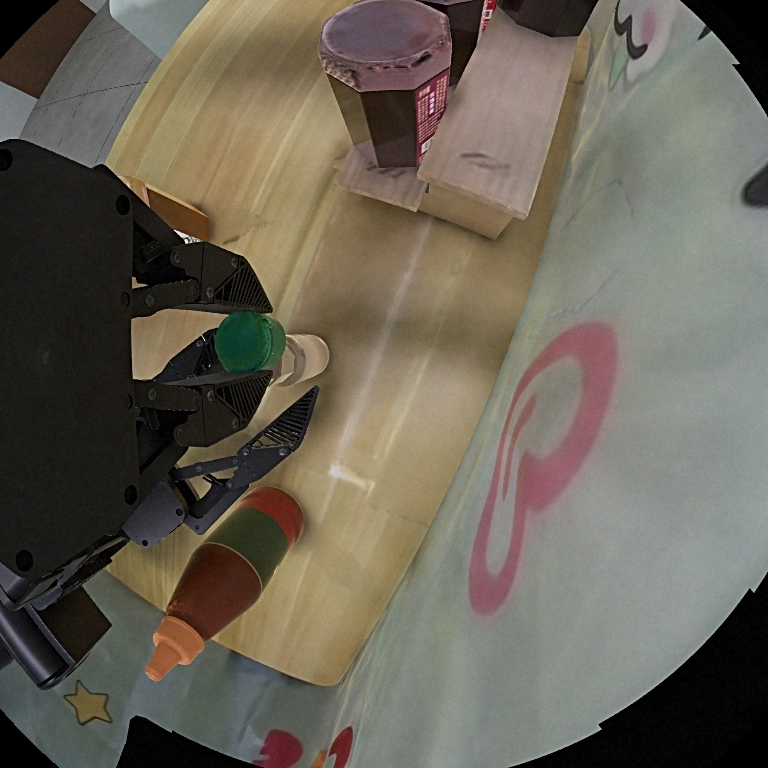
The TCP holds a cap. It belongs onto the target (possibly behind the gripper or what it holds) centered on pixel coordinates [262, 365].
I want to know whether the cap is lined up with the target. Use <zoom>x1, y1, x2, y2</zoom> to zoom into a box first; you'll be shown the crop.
<zoom>190, 280, 330, 420</zoom>
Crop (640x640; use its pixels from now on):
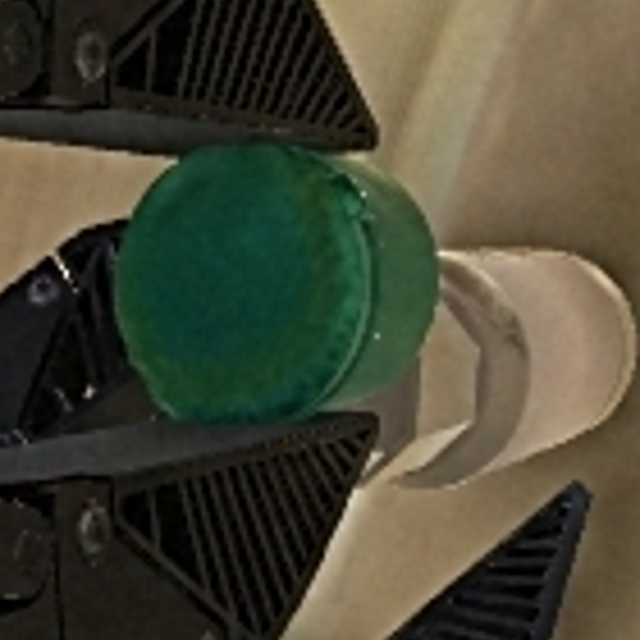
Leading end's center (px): [325, 281]
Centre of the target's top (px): [331, 389]
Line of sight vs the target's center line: 26 degrees
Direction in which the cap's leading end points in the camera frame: [0.10, -0.13, 0.99]
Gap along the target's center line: 5.4 mm
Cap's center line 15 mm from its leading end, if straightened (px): [273, 284]
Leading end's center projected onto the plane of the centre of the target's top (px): [342, 280]
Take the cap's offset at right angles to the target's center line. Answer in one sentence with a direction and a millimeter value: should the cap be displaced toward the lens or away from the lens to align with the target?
It should be displaced 3.6 mm away from the lens.
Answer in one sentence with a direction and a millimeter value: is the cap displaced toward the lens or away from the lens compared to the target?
It is displaced 3.6 mm toward the lens.
